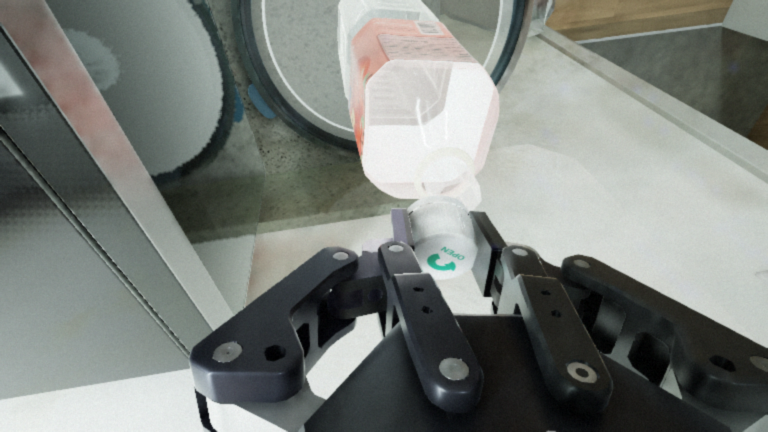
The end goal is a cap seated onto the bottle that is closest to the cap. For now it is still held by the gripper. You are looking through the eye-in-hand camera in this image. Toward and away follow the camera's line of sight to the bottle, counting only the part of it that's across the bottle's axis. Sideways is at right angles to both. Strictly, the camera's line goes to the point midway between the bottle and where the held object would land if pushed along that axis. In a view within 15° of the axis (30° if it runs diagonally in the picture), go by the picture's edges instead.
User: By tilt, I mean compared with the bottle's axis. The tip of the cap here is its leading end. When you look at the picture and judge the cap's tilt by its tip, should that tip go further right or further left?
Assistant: The tip should go further left.
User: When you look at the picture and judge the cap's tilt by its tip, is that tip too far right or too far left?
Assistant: The tip is too far right.
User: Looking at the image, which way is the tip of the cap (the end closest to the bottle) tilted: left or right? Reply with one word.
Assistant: right
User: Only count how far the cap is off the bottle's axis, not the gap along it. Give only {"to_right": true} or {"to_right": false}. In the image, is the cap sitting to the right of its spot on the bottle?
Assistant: {"to_right": false}
